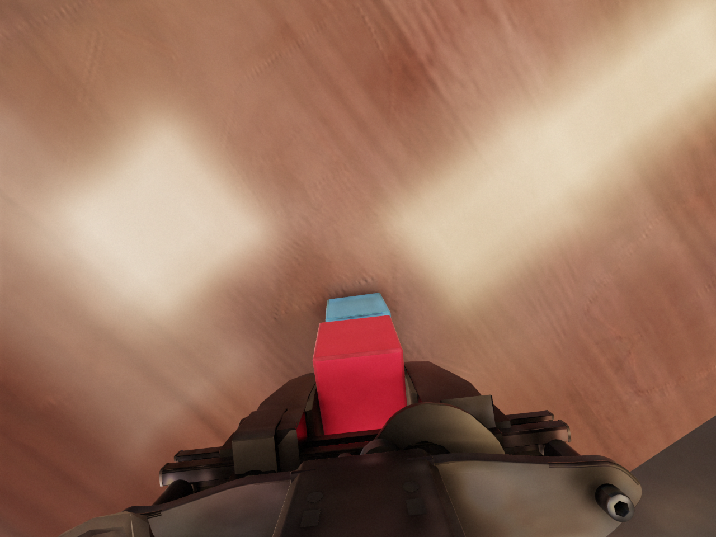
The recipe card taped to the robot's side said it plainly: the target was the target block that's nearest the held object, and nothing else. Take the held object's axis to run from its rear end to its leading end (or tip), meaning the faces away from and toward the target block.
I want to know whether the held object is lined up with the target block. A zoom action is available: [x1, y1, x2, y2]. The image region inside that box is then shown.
[230, 240, 520, 530]
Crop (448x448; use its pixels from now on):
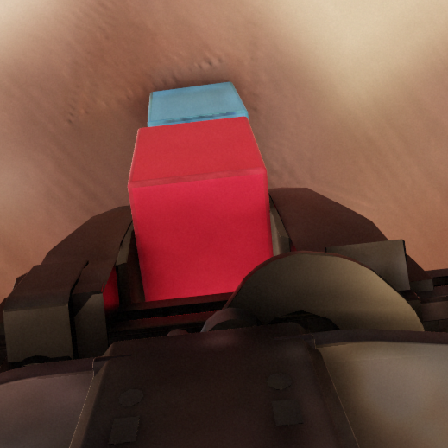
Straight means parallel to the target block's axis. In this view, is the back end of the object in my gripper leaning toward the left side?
Yes
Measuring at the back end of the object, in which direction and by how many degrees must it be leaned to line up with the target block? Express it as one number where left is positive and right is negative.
-2°
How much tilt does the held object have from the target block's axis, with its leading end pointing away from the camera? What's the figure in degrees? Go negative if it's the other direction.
0
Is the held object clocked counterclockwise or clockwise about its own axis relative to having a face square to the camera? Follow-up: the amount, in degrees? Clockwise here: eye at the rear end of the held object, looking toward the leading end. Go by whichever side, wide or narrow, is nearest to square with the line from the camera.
Counterclockwise, 2°
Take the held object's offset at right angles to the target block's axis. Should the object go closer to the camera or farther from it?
Farther
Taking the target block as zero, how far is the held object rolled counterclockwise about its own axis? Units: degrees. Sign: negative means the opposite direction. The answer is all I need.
-1
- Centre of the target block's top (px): (210, 210)
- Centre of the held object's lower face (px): (204, 226)
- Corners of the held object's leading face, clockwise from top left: (137, 127), (247, 115), (265, 314), (166, 326)
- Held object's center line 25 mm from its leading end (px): (209, 291)
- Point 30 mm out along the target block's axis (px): (221, 278)
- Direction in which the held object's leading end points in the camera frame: [-0.03, -0.24, 0.97]
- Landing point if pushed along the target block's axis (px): (201, 200)
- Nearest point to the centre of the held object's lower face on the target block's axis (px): (214, 237)
